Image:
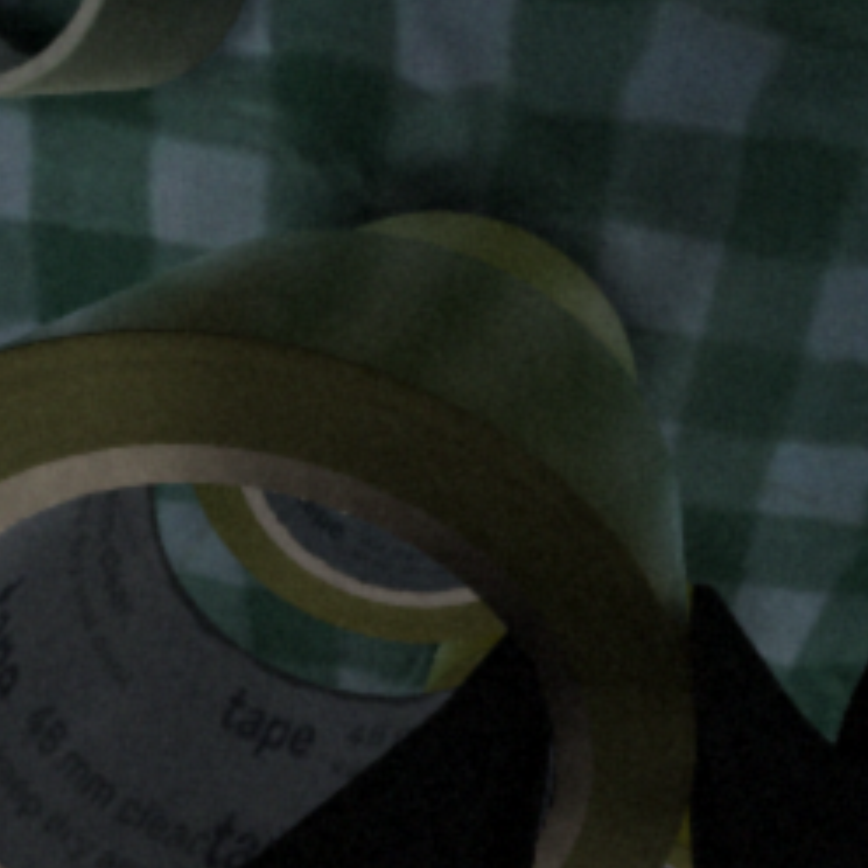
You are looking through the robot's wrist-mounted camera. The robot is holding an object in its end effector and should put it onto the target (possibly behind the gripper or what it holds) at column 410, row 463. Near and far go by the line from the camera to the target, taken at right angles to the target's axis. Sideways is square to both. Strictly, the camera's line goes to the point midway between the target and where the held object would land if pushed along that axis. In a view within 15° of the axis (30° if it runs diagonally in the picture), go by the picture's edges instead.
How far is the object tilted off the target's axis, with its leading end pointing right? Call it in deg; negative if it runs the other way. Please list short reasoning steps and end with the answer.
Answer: Leading end at (374, 525)
30 mm back along its center line: (293, 664)
If it were straight, that would be at (292, 664)
The difference has a component of 1.2 px right
At about 7.36 px/mm, that's 1.2 / 7.36 = 0.2 mm
Its tail end leans asin(0.2 / 30) = 0° that way
So: 0
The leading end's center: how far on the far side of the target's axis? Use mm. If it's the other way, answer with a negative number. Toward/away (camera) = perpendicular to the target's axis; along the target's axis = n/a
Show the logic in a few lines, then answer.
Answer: Leading end at (374, 525), target at (410, 463)
Gap along the axis ≈ 45.1 mm
Pushed straight on, it lands at (445, 406)
Its miss has a component of 67.7 px closer to the camera
Scale that way ≈ 3.62 px/mm
Offset = 67.7 / 3.62 = 18.7 mm
So: -18.7
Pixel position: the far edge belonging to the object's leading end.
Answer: (254, 728)
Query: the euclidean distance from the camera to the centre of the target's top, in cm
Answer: 19.1 cm
